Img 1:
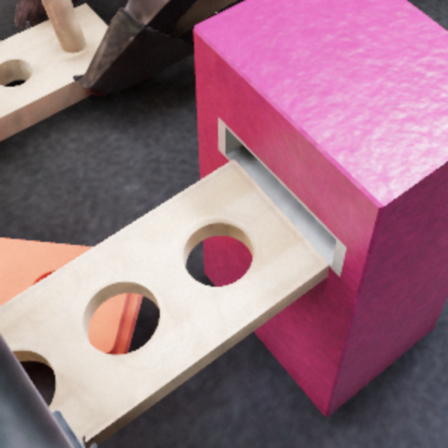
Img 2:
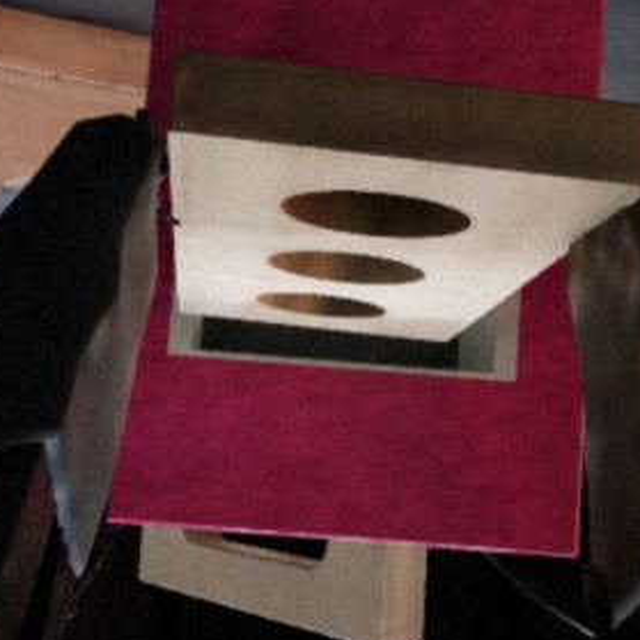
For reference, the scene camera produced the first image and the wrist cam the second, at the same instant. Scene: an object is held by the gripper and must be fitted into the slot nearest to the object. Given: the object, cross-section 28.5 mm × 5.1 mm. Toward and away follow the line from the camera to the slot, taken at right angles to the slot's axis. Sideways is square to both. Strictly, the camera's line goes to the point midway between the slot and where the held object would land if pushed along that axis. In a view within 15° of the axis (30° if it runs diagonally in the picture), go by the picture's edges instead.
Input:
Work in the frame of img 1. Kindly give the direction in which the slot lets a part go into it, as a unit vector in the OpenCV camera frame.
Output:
[0.77, -0.46, 0.44]
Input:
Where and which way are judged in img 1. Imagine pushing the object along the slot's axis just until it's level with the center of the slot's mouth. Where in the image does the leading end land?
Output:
(288, 210)
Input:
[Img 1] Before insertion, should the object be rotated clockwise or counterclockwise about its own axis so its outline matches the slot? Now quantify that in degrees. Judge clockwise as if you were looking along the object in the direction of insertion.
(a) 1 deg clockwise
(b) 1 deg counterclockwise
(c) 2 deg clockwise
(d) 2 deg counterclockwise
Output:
d
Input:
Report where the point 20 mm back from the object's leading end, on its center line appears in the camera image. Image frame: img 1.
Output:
(191, 275)
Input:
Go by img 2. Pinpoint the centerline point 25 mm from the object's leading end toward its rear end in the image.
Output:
(338, 259)
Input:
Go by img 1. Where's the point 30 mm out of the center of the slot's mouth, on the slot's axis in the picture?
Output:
(142, 281)
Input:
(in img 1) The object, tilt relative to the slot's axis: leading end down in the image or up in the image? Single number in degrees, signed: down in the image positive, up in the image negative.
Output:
-1
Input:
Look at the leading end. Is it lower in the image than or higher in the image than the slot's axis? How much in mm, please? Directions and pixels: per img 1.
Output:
3.7 mm lower
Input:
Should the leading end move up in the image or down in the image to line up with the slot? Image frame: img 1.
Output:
up
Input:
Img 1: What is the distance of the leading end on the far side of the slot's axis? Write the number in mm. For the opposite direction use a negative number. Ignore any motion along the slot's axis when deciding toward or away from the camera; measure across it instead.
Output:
-0.4
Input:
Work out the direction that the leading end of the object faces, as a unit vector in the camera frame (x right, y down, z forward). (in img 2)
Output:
[-0.07, 0.22, 0.97]
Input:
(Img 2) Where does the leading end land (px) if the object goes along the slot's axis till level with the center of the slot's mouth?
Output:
(314, 305)
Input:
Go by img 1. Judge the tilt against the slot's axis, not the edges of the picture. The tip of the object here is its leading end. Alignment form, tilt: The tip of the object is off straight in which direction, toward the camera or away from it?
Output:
The tip is off straight by 5° toward the camera.
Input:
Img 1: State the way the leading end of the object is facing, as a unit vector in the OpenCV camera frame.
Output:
[0.79, -0.49, 0.36]
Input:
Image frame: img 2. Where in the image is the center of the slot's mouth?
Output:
(345, 319)
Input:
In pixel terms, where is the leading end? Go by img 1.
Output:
(280, 215)
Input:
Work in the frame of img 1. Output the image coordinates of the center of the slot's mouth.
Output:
(277, 194)
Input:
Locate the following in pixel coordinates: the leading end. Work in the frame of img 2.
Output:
(315, 303)
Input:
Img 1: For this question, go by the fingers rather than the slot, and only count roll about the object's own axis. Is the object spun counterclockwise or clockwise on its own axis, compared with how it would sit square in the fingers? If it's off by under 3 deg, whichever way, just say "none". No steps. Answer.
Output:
none
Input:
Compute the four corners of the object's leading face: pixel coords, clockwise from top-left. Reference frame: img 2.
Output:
(184, 265), (449, 295), (445, 342), (178, 312)
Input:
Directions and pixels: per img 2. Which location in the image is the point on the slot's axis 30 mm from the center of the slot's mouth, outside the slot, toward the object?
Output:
(370, 297)
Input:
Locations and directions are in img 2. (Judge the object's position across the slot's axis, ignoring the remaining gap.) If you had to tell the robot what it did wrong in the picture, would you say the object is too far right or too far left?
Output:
I'd say it's too far left.
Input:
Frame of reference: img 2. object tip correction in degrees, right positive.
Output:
2
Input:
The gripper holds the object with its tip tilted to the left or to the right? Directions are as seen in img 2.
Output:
The tip is tilted to the left.
